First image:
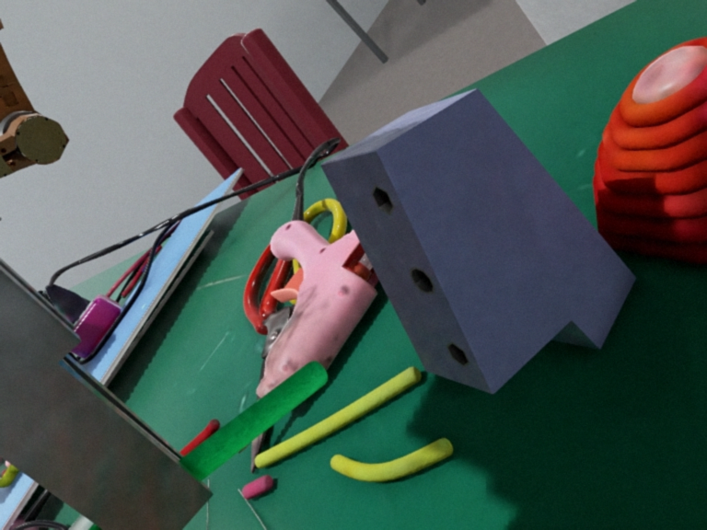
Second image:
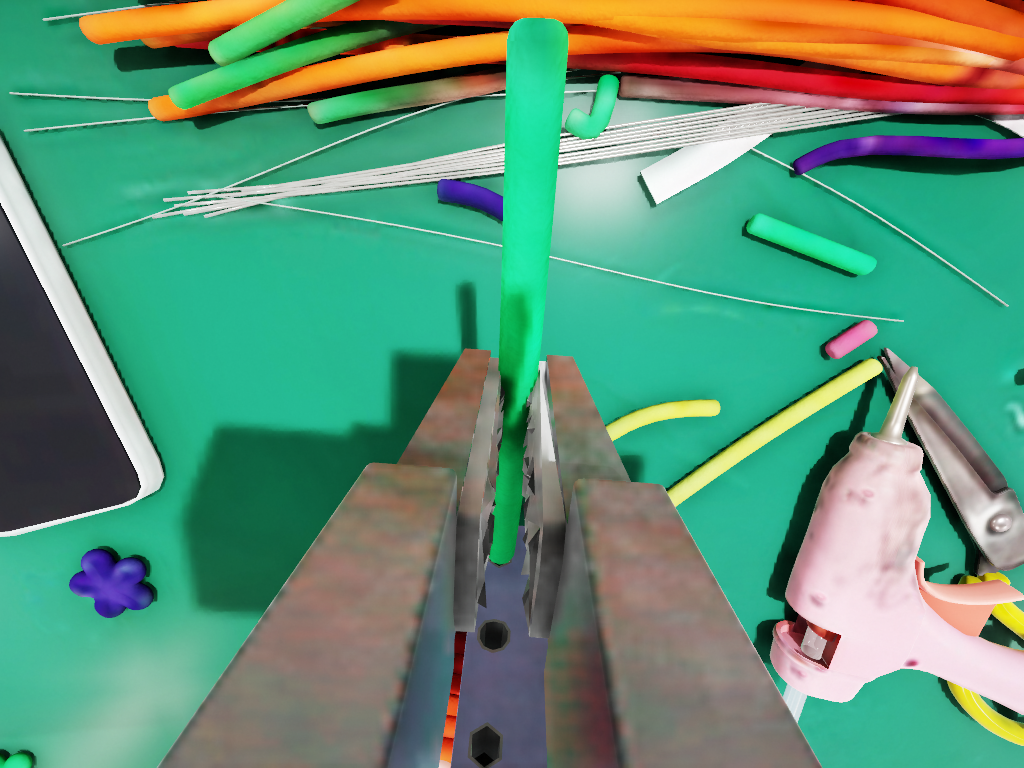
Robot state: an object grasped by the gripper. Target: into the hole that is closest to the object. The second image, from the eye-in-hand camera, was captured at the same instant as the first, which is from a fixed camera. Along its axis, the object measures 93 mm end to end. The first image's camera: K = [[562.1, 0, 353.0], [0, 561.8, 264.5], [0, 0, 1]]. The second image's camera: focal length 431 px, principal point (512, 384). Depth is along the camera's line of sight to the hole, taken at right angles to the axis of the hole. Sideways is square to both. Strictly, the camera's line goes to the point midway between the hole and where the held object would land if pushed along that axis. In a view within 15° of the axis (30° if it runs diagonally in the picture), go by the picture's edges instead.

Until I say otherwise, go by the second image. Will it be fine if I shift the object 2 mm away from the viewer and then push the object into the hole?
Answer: Not yet. That move goes the wrong way. Shift the object 2 mm toward the viewer. Then push it straight in.
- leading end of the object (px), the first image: (322, 368)
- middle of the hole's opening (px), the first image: (422, 281)
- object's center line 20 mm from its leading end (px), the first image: (252, 423)
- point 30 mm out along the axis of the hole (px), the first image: (332, 349)
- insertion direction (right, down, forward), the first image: [0.75, -0.53, 0.40]
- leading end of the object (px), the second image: (500, 554)
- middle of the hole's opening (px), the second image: (493, 634)
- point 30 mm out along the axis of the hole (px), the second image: (499, 574)
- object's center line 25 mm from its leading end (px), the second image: (505, 480)
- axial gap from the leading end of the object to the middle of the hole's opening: 34 mm
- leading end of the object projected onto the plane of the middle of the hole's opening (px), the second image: (493, 626)
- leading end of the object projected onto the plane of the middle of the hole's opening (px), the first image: (425, 288)
